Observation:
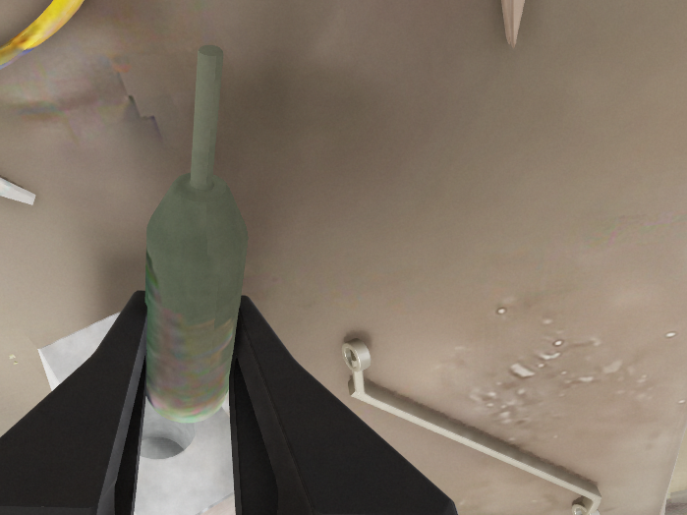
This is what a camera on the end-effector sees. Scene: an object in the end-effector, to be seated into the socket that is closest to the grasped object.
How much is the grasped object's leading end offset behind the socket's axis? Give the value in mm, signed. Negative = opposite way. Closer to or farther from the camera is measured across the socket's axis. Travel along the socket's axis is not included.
-2.7

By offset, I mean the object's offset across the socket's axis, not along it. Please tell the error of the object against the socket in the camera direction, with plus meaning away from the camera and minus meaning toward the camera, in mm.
-2.7 mm

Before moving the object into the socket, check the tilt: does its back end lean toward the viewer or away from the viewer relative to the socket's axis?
Away

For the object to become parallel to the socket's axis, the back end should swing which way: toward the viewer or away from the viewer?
Toward

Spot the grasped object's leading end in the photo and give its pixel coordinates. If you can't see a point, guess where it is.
(185, 392)

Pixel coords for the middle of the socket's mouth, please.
(157, 422)

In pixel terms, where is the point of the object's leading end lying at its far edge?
(187, 363)

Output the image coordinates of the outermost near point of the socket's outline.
(155, 459)

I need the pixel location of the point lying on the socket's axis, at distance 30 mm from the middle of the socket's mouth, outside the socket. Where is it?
(158, 373)

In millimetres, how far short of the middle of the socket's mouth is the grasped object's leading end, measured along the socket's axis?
25.4 mm

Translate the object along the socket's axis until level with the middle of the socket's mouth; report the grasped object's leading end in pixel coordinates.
(181, 431)

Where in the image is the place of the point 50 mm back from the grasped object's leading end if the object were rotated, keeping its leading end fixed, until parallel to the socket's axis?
(198, 269)

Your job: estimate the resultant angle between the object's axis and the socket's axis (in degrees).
13°
